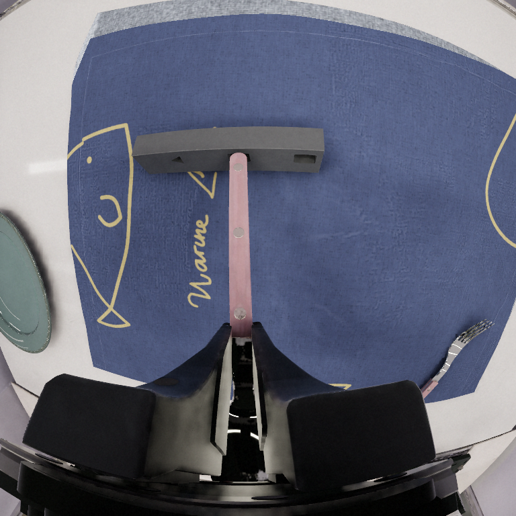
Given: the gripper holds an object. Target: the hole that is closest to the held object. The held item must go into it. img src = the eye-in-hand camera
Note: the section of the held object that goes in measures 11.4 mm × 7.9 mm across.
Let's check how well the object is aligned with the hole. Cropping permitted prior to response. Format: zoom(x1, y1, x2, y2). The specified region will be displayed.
zoom(180, 110, 280, 210)
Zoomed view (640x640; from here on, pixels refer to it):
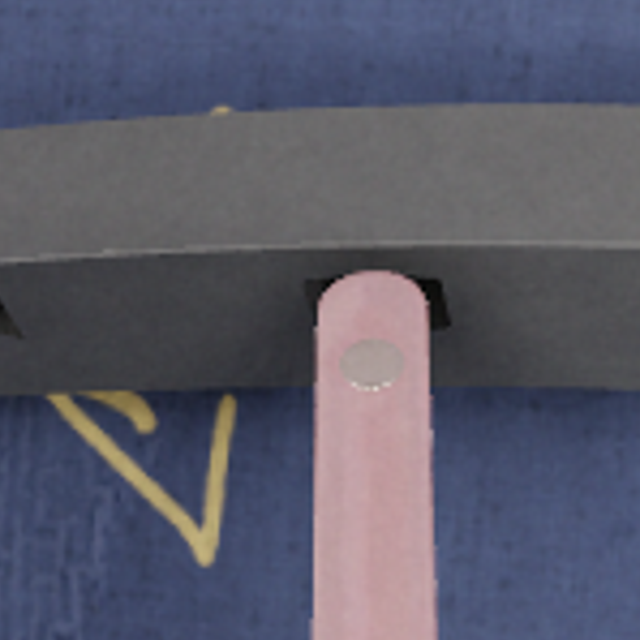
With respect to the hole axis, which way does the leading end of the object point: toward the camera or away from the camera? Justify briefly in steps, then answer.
If it were straight, the object would be seen about 59° from end-on
It's seen about 50° from end-on
Its back end leans 59 - 50 = 9° toward the camera, so its leading end points away from the camera
Final answer: away
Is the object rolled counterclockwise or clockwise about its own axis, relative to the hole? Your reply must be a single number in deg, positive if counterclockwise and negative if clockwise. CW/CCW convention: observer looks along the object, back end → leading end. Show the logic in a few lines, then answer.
Across its leading end, its midline runs from [335, 291] to [412, 289]
Matched to the hole, that would run from [335, 294] to [412, 286]
So it's rolled about 6° clockwise
Final answer: -6
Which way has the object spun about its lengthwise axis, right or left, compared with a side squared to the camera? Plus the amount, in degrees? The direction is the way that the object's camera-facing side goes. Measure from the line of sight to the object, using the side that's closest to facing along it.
3° left
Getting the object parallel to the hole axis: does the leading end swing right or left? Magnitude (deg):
4° right
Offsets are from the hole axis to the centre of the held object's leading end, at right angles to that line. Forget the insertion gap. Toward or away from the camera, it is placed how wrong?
Too much toward the camera
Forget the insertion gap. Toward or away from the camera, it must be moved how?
Away from the camera
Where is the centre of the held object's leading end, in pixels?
[373, 290]
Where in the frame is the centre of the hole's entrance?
[377, 304]
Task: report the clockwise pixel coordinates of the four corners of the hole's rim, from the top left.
[299, 277], [439, 275], [451, 330], [318, 331]
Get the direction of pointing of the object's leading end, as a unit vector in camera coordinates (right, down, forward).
[-0.04, -0.95, 0.31]
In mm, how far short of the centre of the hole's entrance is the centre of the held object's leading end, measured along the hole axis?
3.1 mm
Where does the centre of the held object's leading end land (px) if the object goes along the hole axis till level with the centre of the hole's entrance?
[376, 265]
